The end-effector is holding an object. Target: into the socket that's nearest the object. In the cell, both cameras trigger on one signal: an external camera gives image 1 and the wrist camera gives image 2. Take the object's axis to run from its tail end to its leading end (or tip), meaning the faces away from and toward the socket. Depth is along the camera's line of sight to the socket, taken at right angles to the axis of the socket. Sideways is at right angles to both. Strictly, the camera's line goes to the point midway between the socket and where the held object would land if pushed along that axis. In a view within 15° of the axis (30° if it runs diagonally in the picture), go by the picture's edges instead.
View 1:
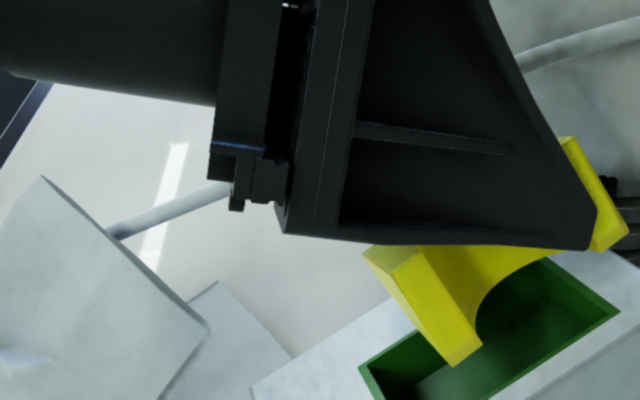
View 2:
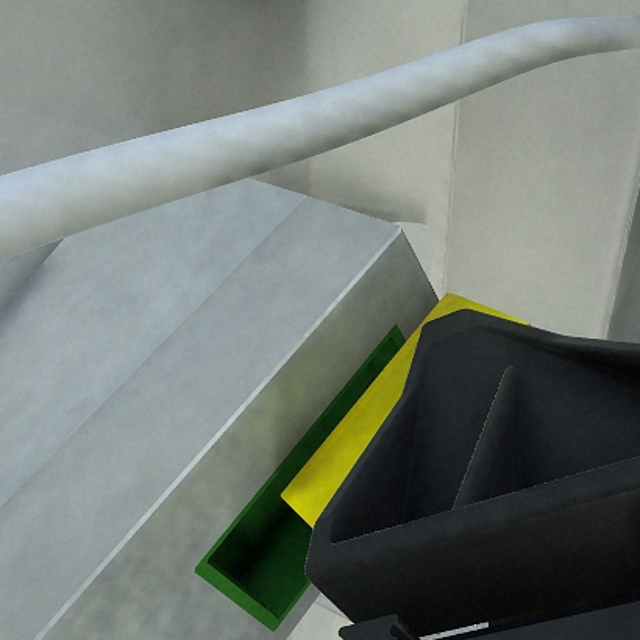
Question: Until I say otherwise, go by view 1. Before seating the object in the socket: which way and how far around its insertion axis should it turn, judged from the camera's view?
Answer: clockwise 2°

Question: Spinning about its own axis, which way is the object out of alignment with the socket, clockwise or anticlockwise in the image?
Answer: It's out anticlockwise.

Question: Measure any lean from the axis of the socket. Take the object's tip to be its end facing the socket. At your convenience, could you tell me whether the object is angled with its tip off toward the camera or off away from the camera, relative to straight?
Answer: Toward

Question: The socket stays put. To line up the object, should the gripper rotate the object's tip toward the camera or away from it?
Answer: Rotate the tip 13° away from the camera.

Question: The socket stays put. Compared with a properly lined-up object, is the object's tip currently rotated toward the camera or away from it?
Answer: The tip is rotated 13° toward the camera.

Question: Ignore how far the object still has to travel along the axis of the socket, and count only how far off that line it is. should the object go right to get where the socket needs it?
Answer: no

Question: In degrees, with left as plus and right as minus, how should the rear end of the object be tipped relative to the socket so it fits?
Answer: -8°

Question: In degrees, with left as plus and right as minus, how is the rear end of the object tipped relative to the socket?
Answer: +8°

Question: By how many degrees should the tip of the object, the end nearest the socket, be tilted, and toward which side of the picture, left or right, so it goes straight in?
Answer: 8° to the left

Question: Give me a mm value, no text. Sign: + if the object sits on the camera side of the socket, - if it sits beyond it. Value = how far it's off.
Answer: -7.9

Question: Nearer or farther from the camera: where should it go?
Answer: nearer

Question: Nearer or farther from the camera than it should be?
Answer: farther
